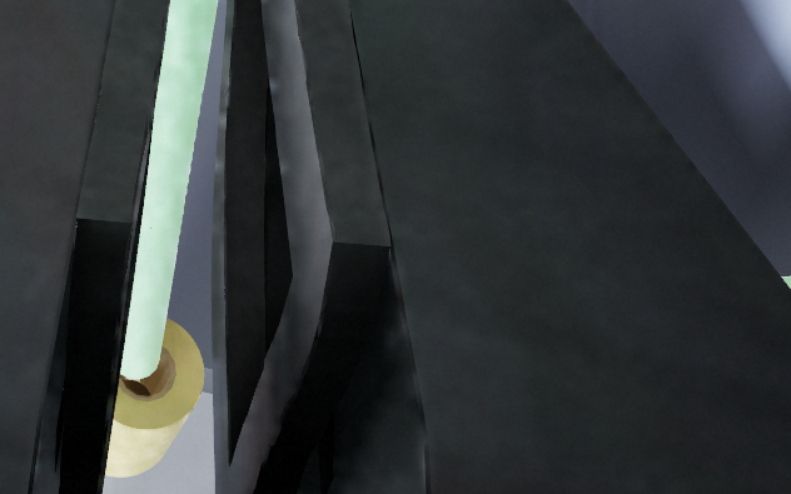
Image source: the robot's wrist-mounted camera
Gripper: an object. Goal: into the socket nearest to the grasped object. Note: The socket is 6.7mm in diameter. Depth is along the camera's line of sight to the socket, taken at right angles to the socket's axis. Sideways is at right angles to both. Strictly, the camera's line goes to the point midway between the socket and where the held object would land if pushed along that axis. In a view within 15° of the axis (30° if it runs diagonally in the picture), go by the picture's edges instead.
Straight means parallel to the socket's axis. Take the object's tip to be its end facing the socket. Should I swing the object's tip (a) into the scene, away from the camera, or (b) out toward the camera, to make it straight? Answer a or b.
a

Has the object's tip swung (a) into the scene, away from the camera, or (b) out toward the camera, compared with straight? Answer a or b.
b

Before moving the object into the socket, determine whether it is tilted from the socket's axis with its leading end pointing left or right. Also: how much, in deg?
7° right

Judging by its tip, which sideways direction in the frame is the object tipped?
Right
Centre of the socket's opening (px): [145, 370]
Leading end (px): [135, 356]
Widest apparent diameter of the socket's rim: 52 px
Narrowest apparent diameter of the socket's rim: 49 px
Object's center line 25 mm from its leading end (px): [146, 273]
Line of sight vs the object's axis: 22°
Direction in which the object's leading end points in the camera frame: [-0.05, 0.53, 0.85]
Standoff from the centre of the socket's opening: 4.8 mm
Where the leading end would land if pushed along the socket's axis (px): [131, 367]
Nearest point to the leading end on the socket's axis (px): [150, 360]
